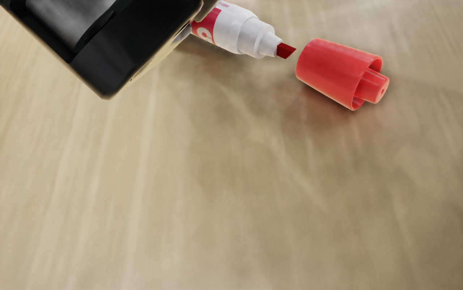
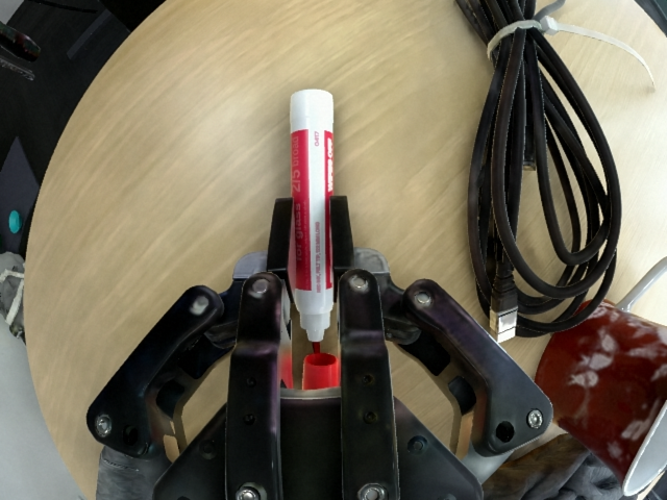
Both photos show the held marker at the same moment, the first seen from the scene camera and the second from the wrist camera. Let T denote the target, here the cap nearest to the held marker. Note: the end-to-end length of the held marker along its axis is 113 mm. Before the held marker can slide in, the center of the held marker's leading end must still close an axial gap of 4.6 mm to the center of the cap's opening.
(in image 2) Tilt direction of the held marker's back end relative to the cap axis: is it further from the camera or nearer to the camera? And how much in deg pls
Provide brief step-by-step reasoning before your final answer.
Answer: If it were straight, the held marker would be seen about 65° from end-on
It's seen about 64° from end-on
Its back end leans 65 - 64 = 1° nearer to the camera, so its leading end points further from the camera
=> Nearer, 1°
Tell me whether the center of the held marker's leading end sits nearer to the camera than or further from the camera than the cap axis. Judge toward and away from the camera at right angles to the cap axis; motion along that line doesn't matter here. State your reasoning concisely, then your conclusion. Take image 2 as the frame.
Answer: Image 2: leading end at [316, 352], cap at [320, 359]
Image 1: leading end at [294, 53], cap at [308, 58]
Let g be the gap along the axis, d the offset away from image 2's camera, and s the offset to the right in image 2
s ≈ -1.9 mm
In image 2 it looks 3.3 mm out along the axis: 0.9 g + 0.44 d = 3.3
In image 1 it looks 5.4 mm out along the axis: 0.92 g - 0.31 d - 0.25 s = 5.4
Solving: g = 4.7 mm, d = -2.0 mm
=> Nearer
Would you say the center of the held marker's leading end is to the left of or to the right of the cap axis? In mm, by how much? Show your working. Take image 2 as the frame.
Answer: Leading end at [316, 352], cap at [320, 359]
Gap along the axis ≈ 4.6 mm
Pushed straight in, it lands at [316, 361]
Its miss has a component of 4.2 px to the left
Scale that way ≈ 2.18 px/mm
Offset = 4.2 / 2.18 = 1.9 mm
=> Left, 1.9 mm
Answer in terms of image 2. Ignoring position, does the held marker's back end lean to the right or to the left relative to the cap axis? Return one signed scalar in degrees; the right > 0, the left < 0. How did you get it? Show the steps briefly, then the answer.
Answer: Leading end at [316, 352]
50 mm back along its center line: [313, 241]
If it were straight, that would be at [315, 241]
The difference has a component of 2.0 px to the left
At about 2.4 px/mm, that's 2.0 / 2.4 = 0.8 mm
Its back end leans asin(0.8 / 50) = 1° that way, so its leading end points to the right
=> -1
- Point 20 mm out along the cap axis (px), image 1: [263, 39]
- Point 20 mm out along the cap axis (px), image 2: [320, 319]
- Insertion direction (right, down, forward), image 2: [0.00, 1.00, 0.10]
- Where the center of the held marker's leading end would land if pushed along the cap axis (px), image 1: [305, 58]
